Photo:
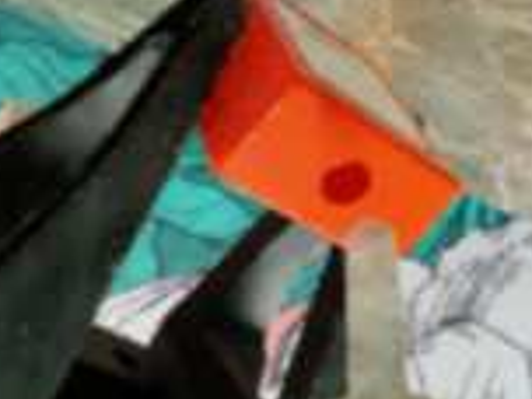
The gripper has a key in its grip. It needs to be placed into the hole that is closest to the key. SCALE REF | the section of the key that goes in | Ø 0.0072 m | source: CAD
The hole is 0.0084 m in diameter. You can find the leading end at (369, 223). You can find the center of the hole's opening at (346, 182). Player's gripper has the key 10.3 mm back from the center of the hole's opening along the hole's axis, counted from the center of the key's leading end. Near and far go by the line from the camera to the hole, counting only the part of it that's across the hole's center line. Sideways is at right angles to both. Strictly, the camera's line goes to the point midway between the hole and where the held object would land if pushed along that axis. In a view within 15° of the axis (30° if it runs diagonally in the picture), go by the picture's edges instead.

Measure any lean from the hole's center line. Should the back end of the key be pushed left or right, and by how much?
Right, 18°

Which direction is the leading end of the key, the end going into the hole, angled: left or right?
right
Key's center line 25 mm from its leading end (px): (377, 371)
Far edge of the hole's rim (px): (355, 201)
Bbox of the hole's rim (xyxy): [320, 160, 371, 205]
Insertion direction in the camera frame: [-0.29, -0.44, 0.85]
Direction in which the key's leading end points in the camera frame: [-0.01, -0.57, 0.82]
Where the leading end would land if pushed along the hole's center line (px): (348, 183)
